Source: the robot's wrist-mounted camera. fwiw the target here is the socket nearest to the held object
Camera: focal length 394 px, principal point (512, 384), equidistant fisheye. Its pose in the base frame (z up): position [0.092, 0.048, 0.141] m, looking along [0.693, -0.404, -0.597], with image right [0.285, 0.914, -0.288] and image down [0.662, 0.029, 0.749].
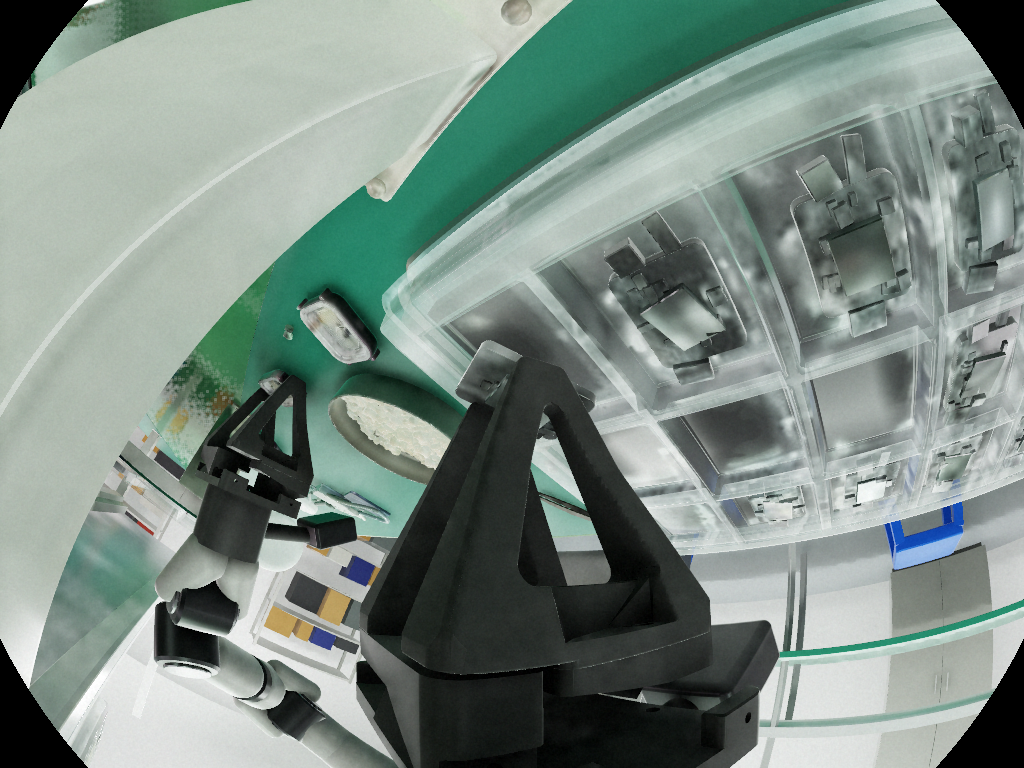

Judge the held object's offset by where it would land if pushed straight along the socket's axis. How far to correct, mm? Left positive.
-0.8 mm
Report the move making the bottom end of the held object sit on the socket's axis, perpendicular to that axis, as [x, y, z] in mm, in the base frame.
[2.5, -0.4, 0.0]
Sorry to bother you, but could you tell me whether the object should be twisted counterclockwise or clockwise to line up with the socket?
Clockwise
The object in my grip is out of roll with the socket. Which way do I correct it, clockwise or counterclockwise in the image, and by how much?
Clockwise, by 24.1°.
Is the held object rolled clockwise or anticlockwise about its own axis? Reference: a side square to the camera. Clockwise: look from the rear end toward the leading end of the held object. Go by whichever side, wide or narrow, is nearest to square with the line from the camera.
Clockwise
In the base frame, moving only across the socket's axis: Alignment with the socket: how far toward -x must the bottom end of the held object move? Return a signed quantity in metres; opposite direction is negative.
-0.0025
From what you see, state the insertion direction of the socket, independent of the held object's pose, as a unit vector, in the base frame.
[0.00, 0.00, -1.00]
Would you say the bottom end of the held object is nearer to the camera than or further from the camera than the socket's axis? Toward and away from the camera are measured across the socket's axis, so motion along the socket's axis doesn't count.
Nearer
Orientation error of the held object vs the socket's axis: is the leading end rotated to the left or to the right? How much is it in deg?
1.7 degrees left
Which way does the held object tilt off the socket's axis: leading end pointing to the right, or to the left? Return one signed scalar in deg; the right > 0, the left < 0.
-1.7
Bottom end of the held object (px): (524, 391)
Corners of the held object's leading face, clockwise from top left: (485, 336), (600, 396), (554, 434), (456, 387)
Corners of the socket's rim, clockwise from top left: (423, 335), (521, 278), (637, 417), (538, 439)
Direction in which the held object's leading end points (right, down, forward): [0.26, -0.75, 0.60]
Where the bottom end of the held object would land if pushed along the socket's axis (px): (531, 371)
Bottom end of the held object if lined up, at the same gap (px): (524, 396)
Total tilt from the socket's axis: 1.8 degrees
